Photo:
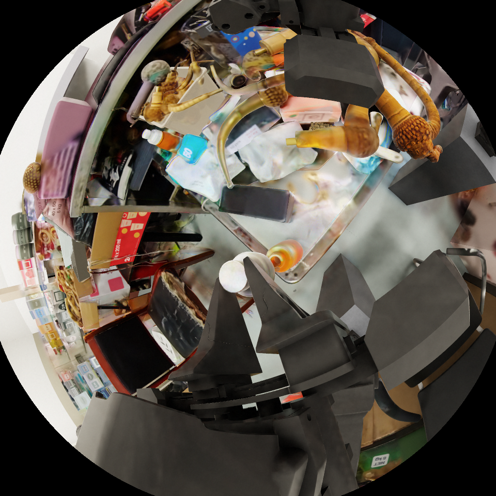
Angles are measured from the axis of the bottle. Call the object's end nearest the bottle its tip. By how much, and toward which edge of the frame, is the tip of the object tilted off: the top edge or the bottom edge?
11° toward the bottom edge
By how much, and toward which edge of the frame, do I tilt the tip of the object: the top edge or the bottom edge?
11° toward the top edge
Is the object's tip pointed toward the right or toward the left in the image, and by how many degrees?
Toward the left, 2°
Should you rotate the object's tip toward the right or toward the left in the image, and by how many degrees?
Toward the right, 2°
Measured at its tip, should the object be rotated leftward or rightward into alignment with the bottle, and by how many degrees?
Rightward, 2°
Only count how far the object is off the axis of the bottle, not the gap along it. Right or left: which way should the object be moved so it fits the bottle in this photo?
left
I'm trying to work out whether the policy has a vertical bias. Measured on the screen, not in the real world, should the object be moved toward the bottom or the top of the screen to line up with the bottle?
Top
